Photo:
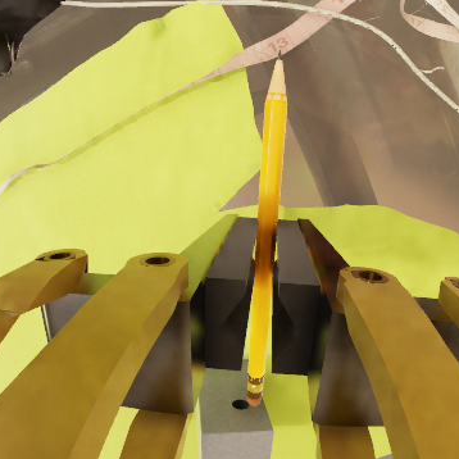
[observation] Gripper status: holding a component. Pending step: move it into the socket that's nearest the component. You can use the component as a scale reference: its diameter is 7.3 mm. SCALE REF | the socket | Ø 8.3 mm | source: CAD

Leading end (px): (253, 403)
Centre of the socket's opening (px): (240, 404)
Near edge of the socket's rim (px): (239, 409)
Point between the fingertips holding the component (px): (265, 246)
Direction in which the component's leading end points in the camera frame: [-0.06, 0.90, 0.44]
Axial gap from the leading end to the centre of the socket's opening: 3.0 mm
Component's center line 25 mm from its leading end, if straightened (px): (258, 356)
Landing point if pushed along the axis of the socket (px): (253, 408)
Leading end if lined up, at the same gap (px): (240, 399)
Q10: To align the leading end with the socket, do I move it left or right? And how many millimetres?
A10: 6.3 mm left
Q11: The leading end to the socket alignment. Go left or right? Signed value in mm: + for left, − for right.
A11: +6.3
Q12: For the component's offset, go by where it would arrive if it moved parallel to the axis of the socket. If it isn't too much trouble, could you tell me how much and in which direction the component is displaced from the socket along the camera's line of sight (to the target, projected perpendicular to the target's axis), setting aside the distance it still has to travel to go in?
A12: 2.1 mm toward the camera
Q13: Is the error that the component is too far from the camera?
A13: No
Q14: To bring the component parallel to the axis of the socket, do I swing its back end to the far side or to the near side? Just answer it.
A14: Far side
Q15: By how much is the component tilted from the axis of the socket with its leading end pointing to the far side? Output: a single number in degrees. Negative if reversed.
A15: +7
